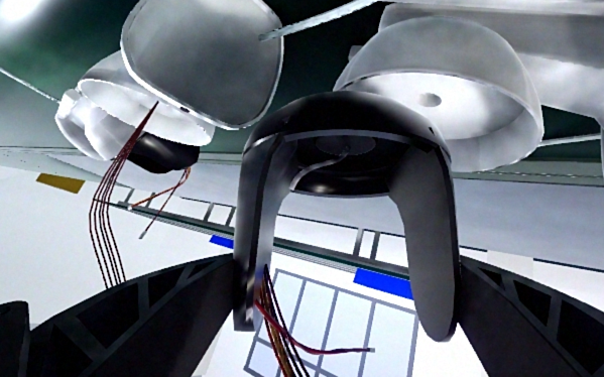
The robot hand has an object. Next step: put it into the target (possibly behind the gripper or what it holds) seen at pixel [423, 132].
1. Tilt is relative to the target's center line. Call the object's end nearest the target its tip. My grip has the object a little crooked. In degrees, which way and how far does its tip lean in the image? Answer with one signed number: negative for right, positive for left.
13.7°
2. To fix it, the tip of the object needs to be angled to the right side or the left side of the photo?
It needs to be angled to the right side.
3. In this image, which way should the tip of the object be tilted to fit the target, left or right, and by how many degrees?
Right, 13.7 degrees
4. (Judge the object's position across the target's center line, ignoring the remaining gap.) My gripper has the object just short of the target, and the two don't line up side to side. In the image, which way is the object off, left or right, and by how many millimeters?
Left, 34 mm
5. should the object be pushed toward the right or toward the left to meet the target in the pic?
toward the right
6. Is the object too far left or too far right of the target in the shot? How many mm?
Left, 34 mm
